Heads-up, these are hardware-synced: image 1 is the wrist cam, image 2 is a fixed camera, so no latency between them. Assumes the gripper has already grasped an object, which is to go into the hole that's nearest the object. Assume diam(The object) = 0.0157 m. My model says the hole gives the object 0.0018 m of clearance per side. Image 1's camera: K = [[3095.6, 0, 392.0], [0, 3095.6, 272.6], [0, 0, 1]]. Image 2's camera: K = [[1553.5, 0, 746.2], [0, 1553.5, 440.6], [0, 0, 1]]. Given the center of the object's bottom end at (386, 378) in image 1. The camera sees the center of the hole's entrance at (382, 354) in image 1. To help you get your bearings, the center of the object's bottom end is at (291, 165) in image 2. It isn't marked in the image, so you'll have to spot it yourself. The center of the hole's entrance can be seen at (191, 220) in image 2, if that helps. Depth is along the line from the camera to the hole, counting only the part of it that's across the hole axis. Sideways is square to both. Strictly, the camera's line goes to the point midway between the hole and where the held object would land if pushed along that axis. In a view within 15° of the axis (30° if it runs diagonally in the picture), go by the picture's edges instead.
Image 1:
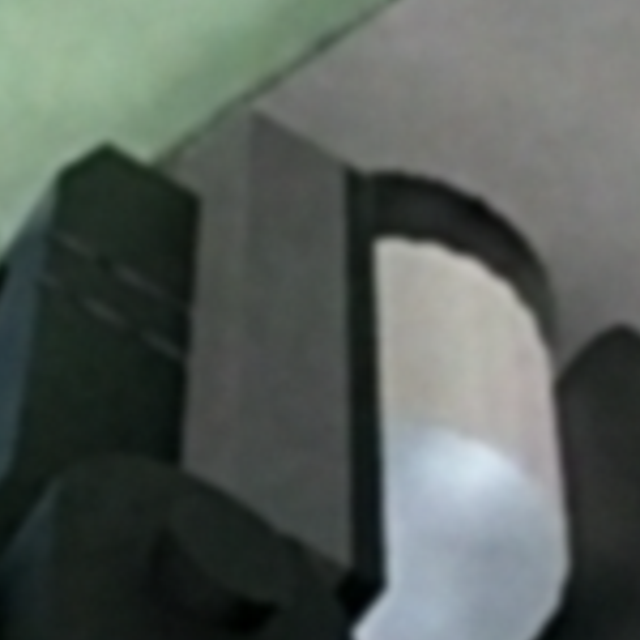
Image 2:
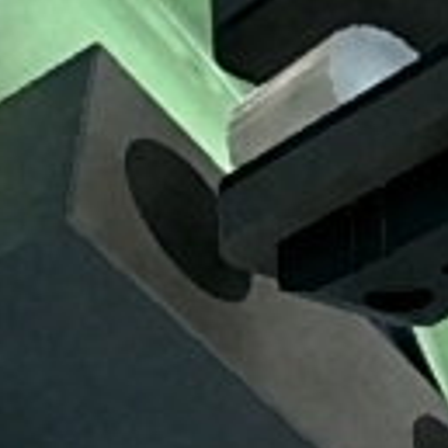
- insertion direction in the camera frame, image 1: [0.00, -0.11, 0.99]
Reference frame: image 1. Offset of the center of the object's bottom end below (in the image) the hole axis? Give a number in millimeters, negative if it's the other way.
-1
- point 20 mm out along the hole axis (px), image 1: (381, 414)
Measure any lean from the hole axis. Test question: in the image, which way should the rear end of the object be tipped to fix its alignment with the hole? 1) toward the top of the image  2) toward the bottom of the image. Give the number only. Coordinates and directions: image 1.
1
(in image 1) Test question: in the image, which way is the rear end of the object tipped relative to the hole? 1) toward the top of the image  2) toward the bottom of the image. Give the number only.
2
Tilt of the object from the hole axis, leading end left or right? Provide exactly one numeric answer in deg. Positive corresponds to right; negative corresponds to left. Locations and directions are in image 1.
-1
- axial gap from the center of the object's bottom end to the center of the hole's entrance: 12 mm
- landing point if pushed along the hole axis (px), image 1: (387, 344)
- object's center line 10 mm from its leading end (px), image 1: (388, 491)
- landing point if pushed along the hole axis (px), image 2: (194, 222)
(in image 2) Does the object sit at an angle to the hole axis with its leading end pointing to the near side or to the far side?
far side
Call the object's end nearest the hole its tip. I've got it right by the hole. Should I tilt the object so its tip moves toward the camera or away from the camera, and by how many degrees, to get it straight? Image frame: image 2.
Tip toward the camera, 23°
